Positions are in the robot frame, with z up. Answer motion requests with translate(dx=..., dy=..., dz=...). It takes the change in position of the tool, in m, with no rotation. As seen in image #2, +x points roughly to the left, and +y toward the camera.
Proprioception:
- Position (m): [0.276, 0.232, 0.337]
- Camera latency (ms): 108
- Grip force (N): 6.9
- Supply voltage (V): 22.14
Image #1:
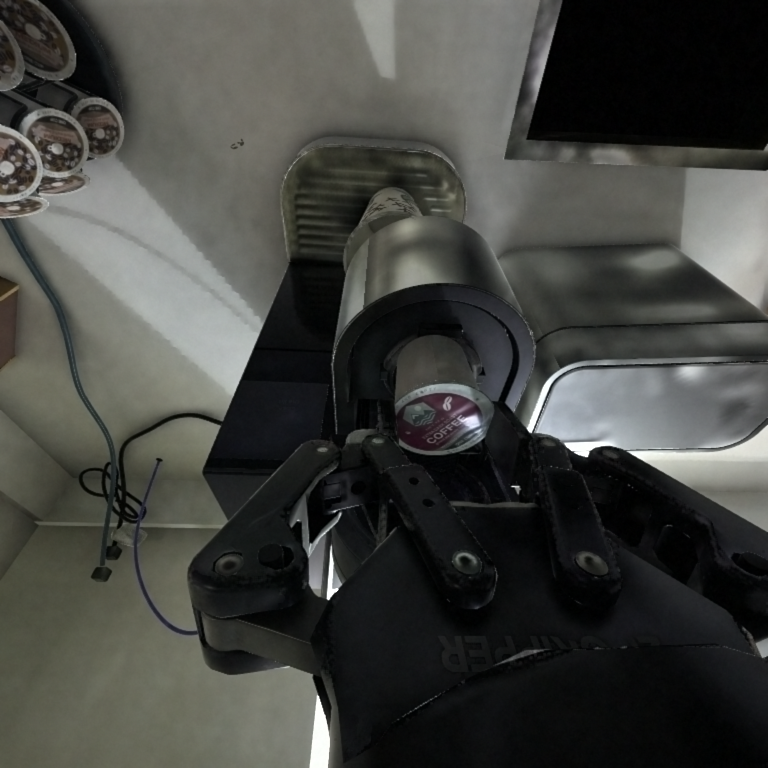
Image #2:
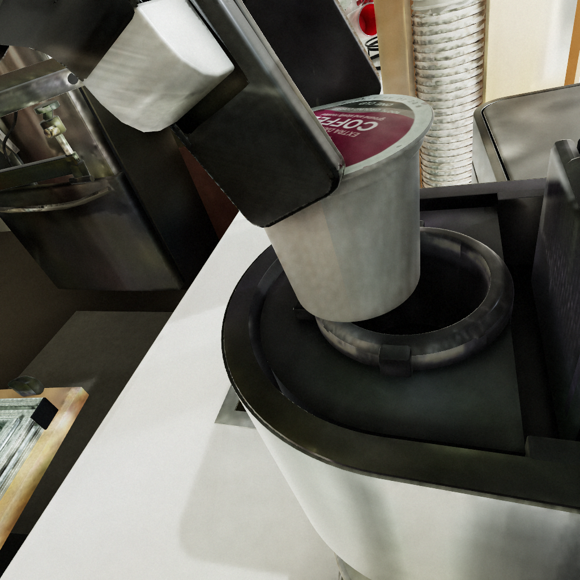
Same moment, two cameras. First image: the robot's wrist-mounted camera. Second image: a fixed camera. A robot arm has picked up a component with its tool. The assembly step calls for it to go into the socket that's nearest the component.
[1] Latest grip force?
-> 6.9 N
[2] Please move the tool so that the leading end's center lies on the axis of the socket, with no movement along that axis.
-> translate(dx=-0.014, dy=-0.001, dz=0.000)
